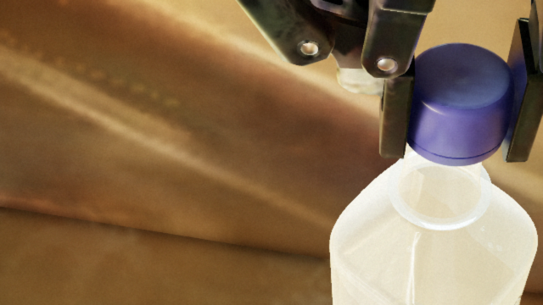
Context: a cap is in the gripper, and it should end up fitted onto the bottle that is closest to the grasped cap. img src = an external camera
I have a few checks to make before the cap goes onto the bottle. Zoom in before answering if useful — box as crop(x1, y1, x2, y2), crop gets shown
crop(373, 60, 543, 230)
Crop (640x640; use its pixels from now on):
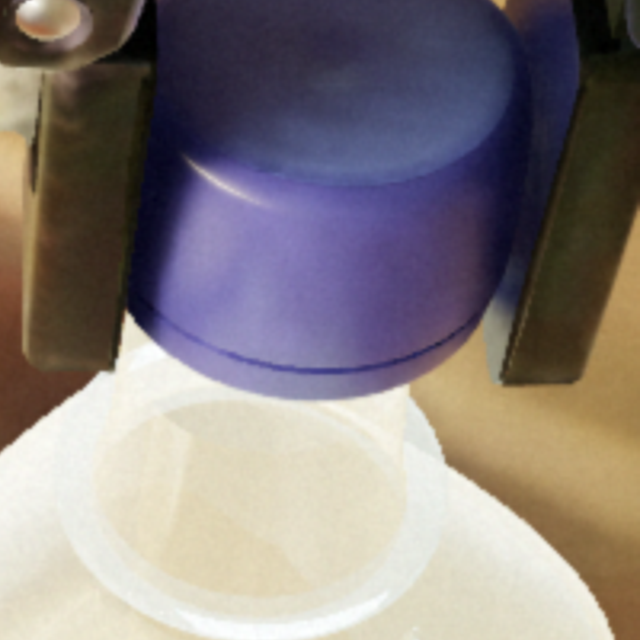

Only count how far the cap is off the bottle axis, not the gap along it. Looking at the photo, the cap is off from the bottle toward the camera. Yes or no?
Yes

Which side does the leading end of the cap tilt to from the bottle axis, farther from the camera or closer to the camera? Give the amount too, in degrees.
1° closer

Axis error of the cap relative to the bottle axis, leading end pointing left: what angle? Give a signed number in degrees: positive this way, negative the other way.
1

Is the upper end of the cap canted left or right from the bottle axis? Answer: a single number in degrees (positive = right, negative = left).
1

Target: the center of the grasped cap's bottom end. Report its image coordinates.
(296, 260)

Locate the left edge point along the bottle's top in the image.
(121, 321)

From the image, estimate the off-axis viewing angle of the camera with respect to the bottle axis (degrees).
40

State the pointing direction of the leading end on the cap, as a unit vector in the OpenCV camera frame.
[0.07, 0.64, 0.77]

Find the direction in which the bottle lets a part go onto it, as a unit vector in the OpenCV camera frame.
[0.09, 0.63, 0.77]

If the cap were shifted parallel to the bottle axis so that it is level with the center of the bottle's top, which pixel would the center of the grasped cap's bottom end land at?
(282, 366)

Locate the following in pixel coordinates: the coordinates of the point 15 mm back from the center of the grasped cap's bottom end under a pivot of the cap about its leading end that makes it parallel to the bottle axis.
(315, 125)
